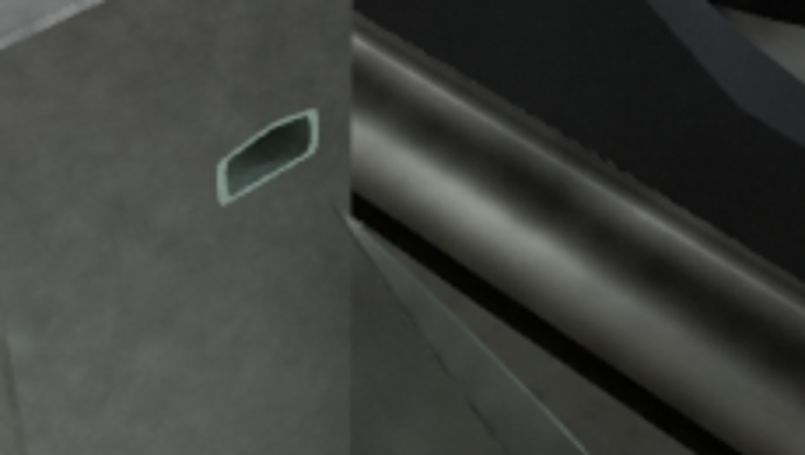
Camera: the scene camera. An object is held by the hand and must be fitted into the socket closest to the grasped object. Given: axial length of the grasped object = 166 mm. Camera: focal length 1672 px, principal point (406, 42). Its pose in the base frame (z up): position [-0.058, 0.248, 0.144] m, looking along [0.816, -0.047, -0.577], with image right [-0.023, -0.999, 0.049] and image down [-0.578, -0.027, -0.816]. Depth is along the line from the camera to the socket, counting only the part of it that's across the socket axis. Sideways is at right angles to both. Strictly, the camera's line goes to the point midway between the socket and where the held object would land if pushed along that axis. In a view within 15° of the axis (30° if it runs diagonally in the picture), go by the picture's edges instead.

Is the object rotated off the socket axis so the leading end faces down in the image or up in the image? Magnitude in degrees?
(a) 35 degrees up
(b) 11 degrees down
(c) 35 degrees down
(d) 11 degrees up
d
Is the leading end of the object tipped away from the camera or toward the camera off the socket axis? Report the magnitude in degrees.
16 degrees toward
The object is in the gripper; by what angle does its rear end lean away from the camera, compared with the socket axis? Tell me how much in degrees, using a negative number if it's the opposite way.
16
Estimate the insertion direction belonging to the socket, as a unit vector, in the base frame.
[0.74, 0.68, 0.00]
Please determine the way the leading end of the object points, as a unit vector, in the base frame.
[0.69, 0.65, 0.33]
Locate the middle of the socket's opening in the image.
(268, 152)
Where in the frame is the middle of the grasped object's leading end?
(329, 202)
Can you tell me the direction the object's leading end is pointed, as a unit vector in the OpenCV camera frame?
[-0.65, -0.68, 0.34]
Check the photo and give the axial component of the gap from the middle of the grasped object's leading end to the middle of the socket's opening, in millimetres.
7.6
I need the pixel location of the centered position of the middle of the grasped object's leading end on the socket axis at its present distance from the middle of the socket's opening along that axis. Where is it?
(331, 198)
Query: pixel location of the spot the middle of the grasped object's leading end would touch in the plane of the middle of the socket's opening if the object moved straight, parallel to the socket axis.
(267, 156)
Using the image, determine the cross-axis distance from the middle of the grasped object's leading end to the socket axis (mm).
0.3
